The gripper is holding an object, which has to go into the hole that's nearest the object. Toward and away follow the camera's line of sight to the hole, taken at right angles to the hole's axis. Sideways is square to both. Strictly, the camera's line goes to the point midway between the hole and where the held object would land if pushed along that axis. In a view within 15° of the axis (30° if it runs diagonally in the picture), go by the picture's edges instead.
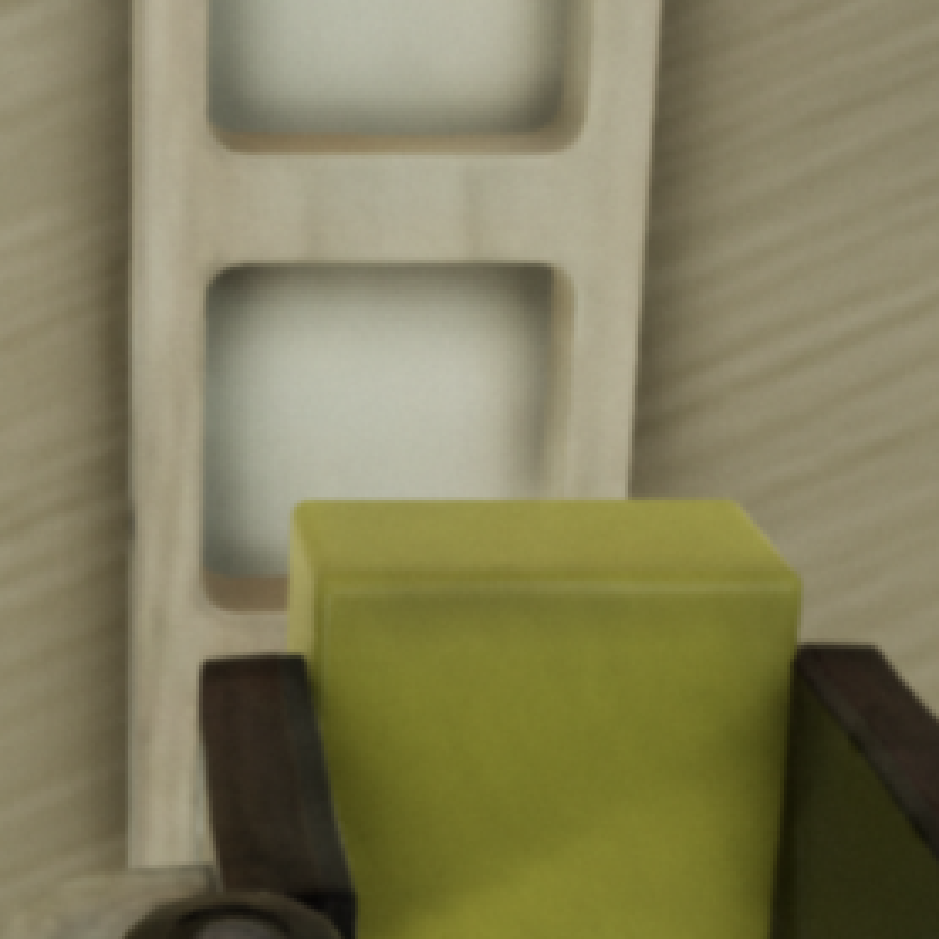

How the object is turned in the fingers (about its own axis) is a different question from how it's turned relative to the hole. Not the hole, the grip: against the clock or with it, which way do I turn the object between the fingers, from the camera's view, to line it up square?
against

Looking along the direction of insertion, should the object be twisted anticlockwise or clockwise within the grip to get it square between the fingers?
anticlockwise

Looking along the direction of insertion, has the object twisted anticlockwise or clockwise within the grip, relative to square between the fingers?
clockwise

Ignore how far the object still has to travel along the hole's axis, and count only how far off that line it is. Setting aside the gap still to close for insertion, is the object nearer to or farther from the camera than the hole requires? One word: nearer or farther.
nearer
